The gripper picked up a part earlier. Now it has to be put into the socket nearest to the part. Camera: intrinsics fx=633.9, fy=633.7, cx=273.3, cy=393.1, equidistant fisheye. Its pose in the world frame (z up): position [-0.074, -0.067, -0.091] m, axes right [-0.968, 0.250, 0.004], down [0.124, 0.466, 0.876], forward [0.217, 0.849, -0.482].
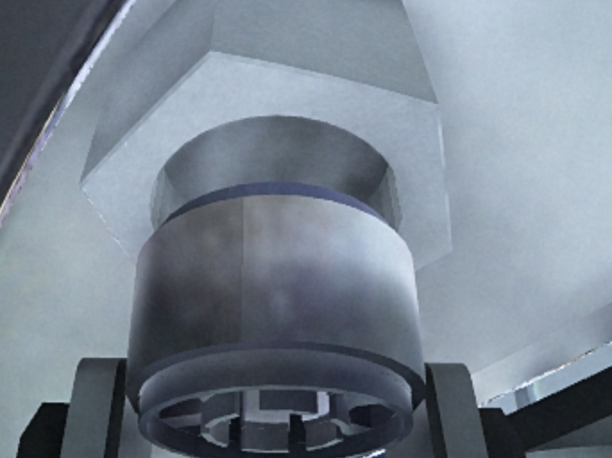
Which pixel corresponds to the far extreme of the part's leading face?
[275, 313]

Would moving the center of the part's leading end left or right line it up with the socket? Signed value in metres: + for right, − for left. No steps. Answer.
+0.0003

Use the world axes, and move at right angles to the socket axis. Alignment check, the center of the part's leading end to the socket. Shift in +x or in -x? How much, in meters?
0.0007 m +x

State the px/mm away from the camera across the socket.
4.7

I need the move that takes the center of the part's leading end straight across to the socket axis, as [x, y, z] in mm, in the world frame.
[0.7, 4.0, 0.0]

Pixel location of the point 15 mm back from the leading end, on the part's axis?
[275, 362]

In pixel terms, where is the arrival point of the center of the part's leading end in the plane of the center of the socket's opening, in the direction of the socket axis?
[274, 197]

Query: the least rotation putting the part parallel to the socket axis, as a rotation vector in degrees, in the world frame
[9, -2, 0]

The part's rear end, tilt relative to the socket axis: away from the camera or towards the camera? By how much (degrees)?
9 degrees away

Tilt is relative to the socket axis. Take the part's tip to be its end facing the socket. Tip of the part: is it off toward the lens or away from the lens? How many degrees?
Toward the lens, 9°

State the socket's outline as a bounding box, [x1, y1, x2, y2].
[149, 115, 403, 294]

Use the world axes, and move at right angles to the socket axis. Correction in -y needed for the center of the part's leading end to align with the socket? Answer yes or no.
No

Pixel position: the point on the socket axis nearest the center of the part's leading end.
[277, 277]

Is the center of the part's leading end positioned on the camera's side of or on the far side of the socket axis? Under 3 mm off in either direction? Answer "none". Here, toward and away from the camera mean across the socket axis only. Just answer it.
Camera's side

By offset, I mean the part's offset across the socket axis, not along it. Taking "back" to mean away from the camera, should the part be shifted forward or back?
back

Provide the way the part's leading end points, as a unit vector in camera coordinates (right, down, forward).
[0.00, -0.94, 0.34]

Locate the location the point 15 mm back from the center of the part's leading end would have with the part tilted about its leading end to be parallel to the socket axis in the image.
[275, 353]

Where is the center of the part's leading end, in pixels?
[274, 258]

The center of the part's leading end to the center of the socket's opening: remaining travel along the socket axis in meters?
0.0117 m

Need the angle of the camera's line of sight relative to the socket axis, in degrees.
45

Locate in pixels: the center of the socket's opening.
[276, 217]
